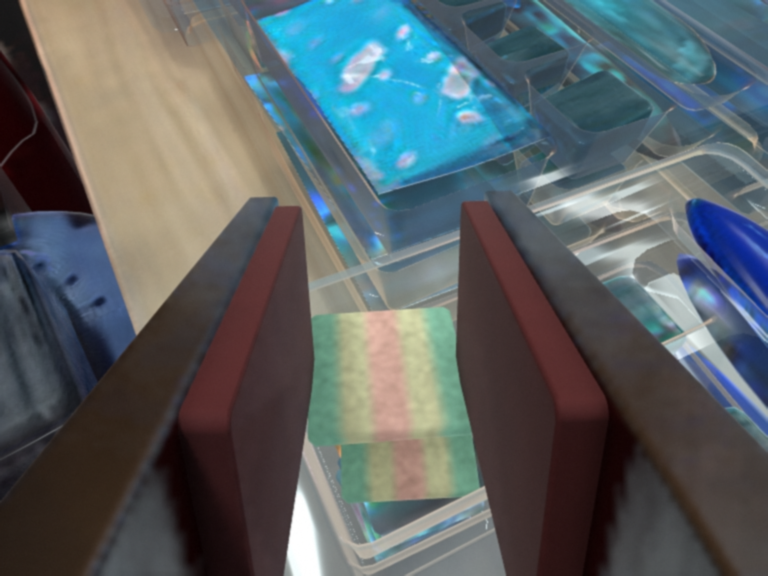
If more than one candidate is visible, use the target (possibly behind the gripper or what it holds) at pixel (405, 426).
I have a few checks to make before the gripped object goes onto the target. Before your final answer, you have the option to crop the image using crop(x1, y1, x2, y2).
crop(250, 270, 550, 570)
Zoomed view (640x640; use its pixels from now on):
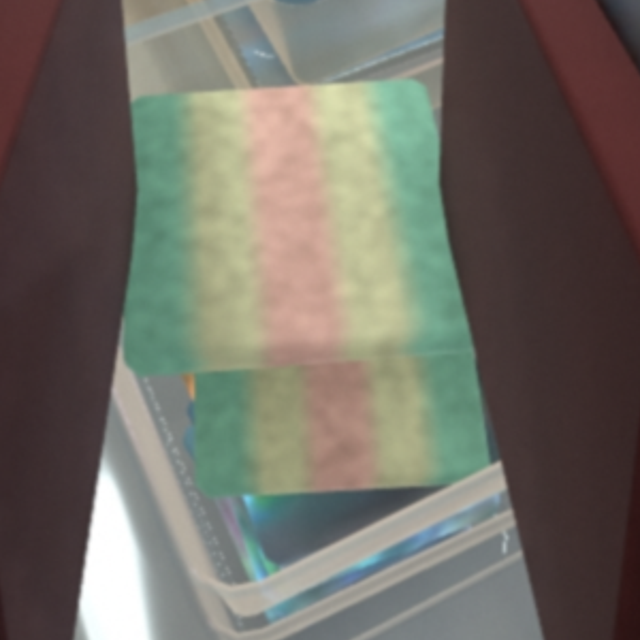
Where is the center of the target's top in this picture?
[332, 334]
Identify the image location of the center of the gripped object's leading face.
[290, 228]
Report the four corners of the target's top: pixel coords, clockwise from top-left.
[190, 211], [454, 198], [495, 473], [192, 490]
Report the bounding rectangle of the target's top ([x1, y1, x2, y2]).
[190, 198, 495, 490]
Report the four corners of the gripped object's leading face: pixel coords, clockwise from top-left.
[129, 121], [422, 103], [482, 356], [126, 383]
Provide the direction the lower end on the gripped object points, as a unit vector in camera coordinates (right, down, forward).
[0.01, 0.76, 0.65]
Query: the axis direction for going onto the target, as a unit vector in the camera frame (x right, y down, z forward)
[0.01, 0.59, 0.81]
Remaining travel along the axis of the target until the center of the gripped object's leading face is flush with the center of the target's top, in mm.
16 mm
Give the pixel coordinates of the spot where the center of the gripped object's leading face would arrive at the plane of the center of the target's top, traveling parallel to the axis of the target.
[291, 331]
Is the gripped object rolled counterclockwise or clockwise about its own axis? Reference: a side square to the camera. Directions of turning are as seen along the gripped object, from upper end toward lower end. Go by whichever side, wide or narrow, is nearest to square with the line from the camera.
counterclockwise
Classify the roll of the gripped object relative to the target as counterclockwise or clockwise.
counterclockwise
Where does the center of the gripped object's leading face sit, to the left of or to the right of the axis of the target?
left
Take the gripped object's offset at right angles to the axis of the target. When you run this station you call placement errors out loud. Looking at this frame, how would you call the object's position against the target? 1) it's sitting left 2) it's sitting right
1
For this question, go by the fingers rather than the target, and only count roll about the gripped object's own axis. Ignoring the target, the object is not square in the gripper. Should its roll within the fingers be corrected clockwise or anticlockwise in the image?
Clockwise
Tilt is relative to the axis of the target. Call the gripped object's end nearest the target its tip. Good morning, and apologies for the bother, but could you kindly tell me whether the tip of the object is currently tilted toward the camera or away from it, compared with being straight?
Toward
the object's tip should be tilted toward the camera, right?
no
